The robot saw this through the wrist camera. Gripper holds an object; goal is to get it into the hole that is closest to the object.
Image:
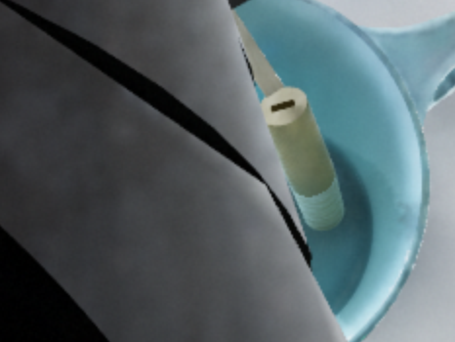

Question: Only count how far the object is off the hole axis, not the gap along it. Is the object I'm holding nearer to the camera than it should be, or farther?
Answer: It's farther than it should be.

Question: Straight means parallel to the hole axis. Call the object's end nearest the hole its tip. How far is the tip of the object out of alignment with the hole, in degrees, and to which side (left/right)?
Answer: 9.1 degrees, right

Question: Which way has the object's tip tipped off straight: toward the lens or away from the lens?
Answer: Toward the lens, by 11.4°.
